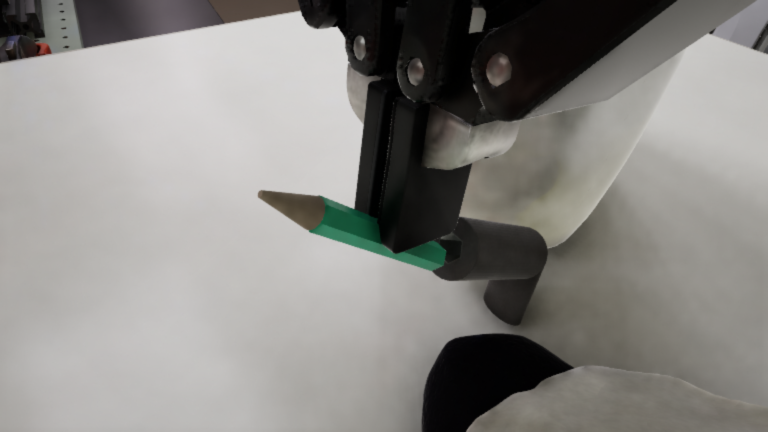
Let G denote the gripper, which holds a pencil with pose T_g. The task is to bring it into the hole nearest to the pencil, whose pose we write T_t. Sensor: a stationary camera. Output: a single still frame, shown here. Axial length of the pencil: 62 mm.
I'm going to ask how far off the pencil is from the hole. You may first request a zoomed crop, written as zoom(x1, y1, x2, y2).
zoom(380, 210, 480, 310)
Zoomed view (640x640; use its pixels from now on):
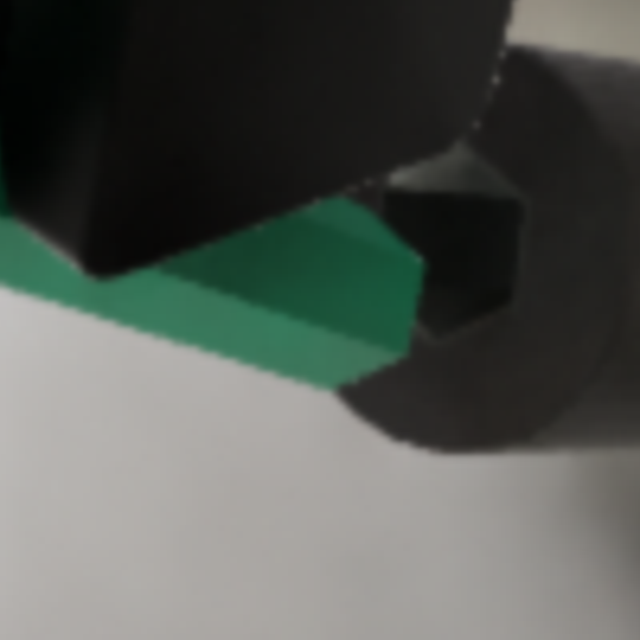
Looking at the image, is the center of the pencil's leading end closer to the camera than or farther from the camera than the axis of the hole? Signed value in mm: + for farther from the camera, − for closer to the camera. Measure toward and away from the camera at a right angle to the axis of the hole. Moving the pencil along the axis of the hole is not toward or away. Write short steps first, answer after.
Leading end at [354, 301], hole at [447, 243]
Gap along the axis ≈ 8.1 mm
Pushed straight in, it lands at [453, 305]
Its miss has a component of 9.1 px closer to the camera
Scale that way ≈ 17.92 px/mm
Offset = 9.1 / 17.92 = 0.5 mm
So: -0.5
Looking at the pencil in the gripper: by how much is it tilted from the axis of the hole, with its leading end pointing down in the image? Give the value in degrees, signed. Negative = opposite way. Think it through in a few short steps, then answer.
Leading end at [354, 301]
10 mm back along its center line: [225, 255]
If it were straight, that would be at [219, 296]
The difference has a component of 41.9 px up in the image
At about 23.5 px/mm, that's 41.9 / 23.5 = 1.8 mm
Its rear end leans asin(1.8 / 10) = 10° that way, so its leading end points down in the image
So: 10
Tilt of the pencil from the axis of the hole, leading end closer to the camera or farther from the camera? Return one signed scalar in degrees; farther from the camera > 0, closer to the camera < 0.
1
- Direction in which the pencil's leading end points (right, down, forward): [0.63, 0.26, 0.73]
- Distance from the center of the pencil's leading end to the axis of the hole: 2.9 mm
